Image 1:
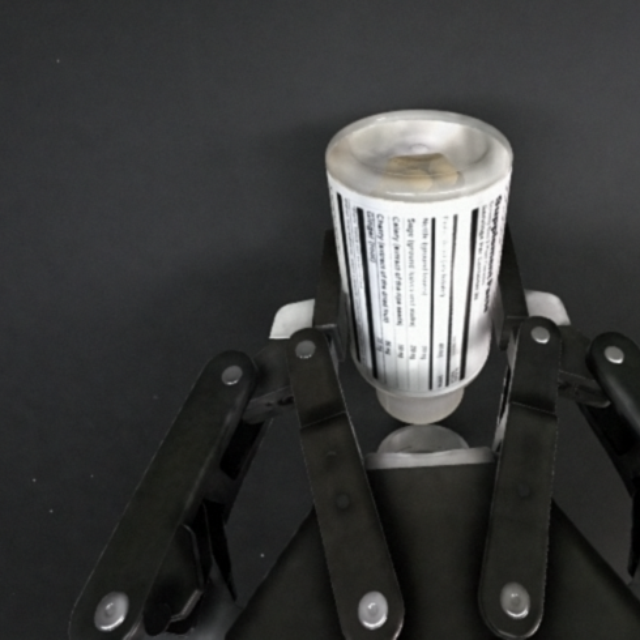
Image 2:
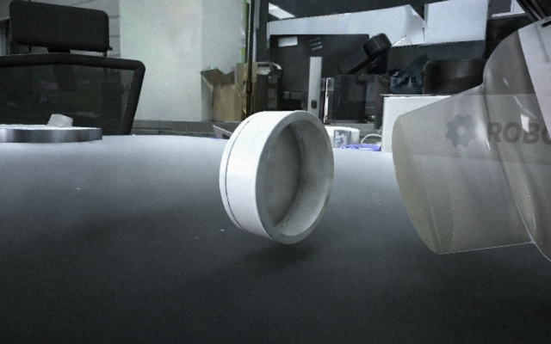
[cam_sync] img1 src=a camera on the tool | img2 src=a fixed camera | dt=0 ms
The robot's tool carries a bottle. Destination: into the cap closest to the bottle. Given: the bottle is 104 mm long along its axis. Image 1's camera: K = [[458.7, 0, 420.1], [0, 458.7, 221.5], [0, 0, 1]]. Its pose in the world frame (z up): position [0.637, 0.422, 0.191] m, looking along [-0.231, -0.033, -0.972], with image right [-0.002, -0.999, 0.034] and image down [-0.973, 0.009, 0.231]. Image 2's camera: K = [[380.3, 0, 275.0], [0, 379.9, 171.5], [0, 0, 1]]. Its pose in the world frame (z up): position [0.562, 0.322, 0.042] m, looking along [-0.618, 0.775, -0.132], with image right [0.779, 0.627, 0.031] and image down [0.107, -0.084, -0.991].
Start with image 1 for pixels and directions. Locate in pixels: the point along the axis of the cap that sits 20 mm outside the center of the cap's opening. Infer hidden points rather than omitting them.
[424, 413]
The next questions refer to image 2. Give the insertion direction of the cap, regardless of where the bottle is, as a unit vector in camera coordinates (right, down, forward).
[-0.78, -0.10, 0.62]
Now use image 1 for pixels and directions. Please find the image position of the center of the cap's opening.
[424, 454]
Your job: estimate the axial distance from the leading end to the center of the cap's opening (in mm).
35.9 mm
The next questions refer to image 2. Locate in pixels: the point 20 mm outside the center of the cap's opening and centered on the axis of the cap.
[361, 186]
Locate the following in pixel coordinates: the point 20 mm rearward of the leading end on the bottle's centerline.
[518, 158]
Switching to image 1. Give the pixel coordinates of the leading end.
[420, 383]
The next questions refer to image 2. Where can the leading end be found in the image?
[425, 181]
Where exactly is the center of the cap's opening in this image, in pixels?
[300, 178]
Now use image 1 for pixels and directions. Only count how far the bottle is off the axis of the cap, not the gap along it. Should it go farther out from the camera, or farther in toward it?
Farther out from the camera, 3.2 mm.
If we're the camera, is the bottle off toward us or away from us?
toward us
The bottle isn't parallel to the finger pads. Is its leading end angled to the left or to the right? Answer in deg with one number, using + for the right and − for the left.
-1
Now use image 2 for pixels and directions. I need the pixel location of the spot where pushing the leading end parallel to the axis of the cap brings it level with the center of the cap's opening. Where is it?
[303, 167]
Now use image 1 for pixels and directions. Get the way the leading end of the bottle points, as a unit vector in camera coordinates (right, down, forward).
[0.00, 0.82, 0.57]
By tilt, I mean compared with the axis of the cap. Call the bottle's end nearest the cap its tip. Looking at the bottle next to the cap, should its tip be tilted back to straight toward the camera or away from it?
Its tip should be tilted back toward the camera.
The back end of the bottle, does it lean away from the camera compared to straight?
No
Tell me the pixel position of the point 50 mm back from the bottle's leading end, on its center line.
[419, 290]
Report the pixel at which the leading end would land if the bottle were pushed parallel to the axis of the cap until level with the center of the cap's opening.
[420, 460]
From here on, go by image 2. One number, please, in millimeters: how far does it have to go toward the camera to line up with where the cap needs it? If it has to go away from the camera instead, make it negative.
+1.2 mm
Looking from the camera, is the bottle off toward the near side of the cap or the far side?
Far side
